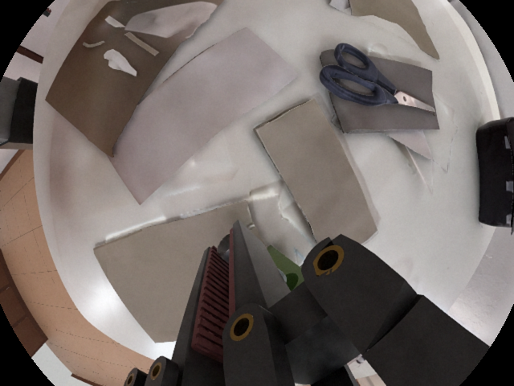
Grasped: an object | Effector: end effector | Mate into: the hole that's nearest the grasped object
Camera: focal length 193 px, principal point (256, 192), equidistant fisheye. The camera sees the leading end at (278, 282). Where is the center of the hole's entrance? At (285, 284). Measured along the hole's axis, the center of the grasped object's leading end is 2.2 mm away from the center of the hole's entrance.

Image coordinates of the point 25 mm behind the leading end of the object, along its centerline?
(256, 267)
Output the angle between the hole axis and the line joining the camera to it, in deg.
55
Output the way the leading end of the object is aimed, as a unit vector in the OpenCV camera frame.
[0.62, 0.66, 0.42]
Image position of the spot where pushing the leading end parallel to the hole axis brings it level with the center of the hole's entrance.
(280, 284)
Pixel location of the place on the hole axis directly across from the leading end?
(283, 282)
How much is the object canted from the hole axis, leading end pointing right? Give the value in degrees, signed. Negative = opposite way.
8
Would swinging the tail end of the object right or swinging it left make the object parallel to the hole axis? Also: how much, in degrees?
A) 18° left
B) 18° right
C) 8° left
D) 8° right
D
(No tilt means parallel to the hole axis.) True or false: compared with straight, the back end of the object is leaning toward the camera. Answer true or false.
true
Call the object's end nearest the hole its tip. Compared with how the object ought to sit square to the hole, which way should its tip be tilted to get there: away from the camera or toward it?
Toward it
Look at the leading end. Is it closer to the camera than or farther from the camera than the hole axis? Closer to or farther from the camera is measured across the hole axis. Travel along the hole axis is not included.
Farther
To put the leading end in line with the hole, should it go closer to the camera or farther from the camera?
Closer
